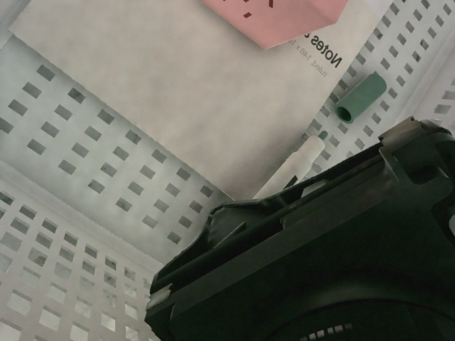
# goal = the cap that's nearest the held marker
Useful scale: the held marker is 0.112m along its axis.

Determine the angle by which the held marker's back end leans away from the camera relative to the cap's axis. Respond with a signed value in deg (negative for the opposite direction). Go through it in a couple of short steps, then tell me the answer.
If it were straight, the held marker would be seen about 61° from end-on
It's seen about 56° from end-on
Its back end leans 61 - 56 = 5° closer to the camera, so its leading end points farther from the camera
Answer: -5
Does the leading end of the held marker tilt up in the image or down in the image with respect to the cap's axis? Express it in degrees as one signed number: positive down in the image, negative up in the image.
-5
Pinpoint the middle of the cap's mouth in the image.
x=343, y=113
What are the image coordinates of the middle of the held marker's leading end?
x=325, y=132
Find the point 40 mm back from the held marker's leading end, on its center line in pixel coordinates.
x=282, y=182
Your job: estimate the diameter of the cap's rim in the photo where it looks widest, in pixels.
18 px
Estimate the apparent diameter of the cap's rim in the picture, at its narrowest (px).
10 px
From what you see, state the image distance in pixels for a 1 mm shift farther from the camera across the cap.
1.0
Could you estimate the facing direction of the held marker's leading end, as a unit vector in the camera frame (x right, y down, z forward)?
[0.64, -0.68, 0.37]
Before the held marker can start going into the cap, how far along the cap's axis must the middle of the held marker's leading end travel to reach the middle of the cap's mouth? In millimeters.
16.7 mm
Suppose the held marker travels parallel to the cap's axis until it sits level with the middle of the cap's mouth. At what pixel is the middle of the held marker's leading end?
x=345, y=113
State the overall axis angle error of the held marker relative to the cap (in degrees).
8°
